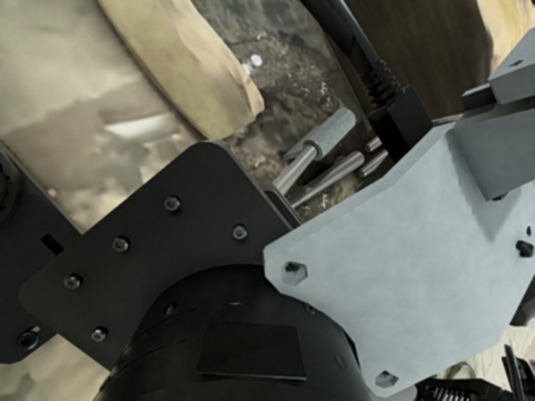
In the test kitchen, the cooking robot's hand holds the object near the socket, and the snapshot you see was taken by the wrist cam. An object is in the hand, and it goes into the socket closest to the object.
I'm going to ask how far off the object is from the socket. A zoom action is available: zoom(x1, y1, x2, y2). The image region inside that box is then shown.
zoom(270, 110, 370, 210)
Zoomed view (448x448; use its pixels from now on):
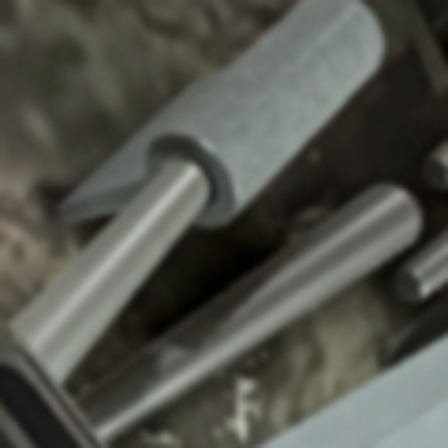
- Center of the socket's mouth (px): (189, 181)
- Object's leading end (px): (188, 181)
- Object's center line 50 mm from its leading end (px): (46, 340)
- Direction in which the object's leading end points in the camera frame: [0.58, -0.65, 0.49]
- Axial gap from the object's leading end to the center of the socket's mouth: 5 mm
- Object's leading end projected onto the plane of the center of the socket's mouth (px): (202, 168)
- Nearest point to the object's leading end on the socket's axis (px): (176, 195)
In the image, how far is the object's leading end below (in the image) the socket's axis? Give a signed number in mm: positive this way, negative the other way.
0
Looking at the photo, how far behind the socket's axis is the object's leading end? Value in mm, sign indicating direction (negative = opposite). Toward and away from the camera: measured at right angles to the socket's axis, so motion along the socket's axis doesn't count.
-6
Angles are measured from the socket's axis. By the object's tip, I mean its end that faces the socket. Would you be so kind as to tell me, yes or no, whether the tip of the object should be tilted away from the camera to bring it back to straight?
No
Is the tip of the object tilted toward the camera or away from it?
away
